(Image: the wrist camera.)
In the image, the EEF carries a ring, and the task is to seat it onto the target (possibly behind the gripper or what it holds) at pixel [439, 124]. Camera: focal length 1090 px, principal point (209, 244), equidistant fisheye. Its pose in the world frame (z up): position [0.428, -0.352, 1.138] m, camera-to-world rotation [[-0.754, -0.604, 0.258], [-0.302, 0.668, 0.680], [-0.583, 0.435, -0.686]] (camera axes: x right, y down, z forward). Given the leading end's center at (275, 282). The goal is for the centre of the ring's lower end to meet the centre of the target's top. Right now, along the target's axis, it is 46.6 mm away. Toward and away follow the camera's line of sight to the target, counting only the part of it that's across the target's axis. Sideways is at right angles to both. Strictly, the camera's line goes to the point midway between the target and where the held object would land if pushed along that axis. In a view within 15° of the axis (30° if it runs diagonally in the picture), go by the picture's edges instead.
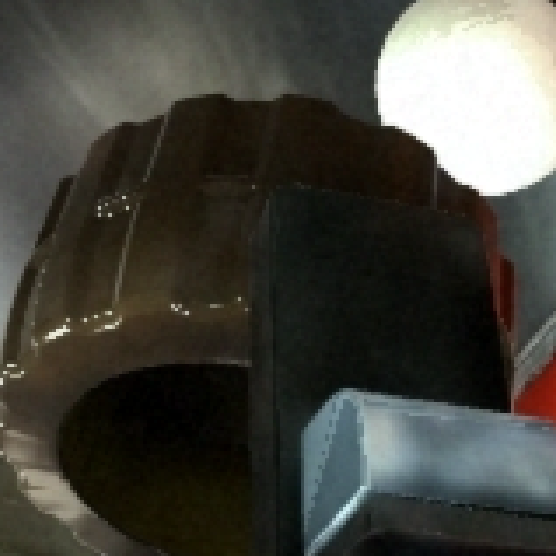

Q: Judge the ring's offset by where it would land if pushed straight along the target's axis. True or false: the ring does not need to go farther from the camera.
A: True
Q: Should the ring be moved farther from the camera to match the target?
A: No
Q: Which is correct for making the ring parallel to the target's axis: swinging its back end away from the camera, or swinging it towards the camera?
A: Away
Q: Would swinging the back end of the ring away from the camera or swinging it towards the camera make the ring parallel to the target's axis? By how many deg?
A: Away, 7°
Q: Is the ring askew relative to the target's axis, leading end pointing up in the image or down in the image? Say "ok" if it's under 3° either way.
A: Up
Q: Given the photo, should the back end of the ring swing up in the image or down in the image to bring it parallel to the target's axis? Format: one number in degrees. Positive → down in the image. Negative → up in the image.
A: -27
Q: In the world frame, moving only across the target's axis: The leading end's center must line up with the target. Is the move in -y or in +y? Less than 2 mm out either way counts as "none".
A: -y
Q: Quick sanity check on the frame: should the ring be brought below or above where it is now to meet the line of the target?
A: Above
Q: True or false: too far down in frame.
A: True
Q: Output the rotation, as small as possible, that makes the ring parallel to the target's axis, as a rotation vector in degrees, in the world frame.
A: [1, 27, 0]
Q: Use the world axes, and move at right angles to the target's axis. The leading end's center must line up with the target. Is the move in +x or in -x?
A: +x
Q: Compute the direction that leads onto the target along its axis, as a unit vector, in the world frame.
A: [0.00, 0.00, -1.00]
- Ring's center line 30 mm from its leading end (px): (238, 471)
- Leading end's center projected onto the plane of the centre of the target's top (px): (431, 149)
